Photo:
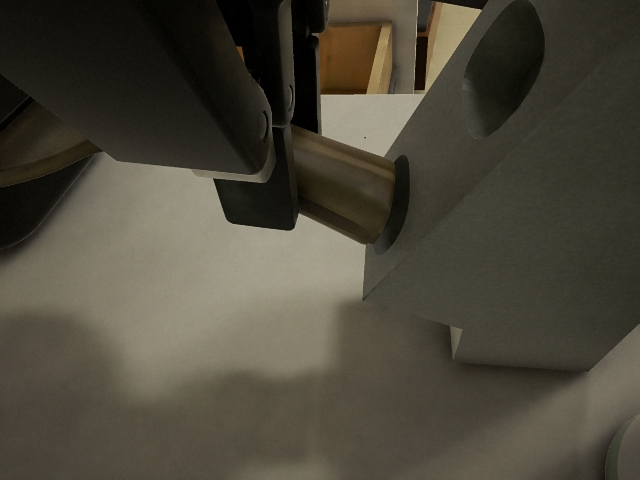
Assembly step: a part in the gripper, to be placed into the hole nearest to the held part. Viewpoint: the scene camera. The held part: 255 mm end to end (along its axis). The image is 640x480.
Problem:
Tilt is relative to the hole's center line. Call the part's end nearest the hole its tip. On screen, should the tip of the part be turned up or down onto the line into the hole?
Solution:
up
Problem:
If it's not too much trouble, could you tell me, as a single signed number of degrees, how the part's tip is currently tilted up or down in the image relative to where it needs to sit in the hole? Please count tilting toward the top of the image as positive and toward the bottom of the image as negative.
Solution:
-4°
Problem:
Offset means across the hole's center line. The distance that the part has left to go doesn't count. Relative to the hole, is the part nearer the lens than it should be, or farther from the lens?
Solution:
Nearer
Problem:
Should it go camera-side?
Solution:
No.
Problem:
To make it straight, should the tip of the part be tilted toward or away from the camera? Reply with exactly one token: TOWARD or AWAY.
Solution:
AWAY
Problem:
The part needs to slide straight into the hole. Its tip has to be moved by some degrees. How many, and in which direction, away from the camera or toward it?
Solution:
2 degrees, away from the camera.
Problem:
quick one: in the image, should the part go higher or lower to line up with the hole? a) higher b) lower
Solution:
a
